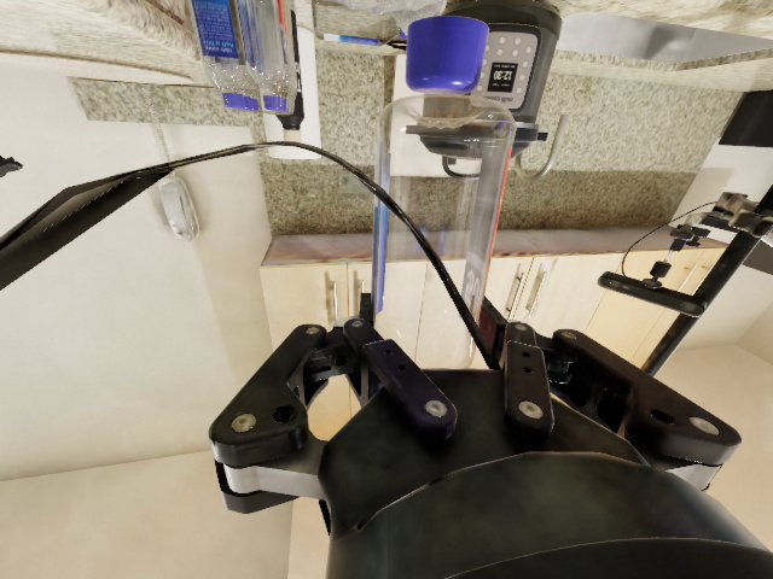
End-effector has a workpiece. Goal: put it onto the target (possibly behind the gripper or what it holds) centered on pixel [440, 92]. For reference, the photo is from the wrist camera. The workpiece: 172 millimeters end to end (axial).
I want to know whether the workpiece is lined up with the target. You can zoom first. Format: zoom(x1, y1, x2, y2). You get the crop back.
zoom(340, 40, 530, 230)
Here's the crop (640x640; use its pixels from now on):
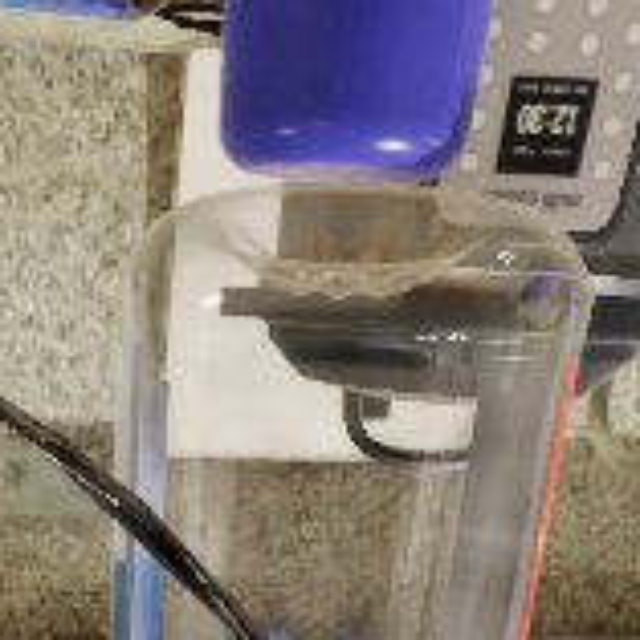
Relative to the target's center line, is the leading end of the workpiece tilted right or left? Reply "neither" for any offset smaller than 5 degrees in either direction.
neither
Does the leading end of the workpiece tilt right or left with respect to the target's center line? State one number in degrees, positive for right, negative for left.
-1
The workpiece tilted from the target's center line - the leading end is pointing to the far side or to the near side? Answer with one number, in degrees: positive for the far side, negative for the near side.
10
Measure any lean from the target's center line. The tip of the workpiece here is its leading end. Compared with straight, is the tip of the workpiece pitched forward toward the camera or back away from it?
The tip is pitched back away from the camera.
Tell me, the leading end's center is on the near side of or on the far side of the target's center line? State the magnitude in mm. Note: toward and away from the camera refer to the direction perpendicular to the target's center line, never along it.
Hard to tell from this view: probably between 3.0 mm to the near side and 17.0 mm to the far side. A closer look or another angle would help.
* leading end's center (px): [348, 230]
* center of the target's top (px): [337, 176]
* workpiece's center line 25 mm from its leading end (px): [327, 423]
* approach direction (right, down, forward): [0.05, -0.86, -0.51]
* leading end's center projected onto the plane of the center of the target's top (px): [353, 187]
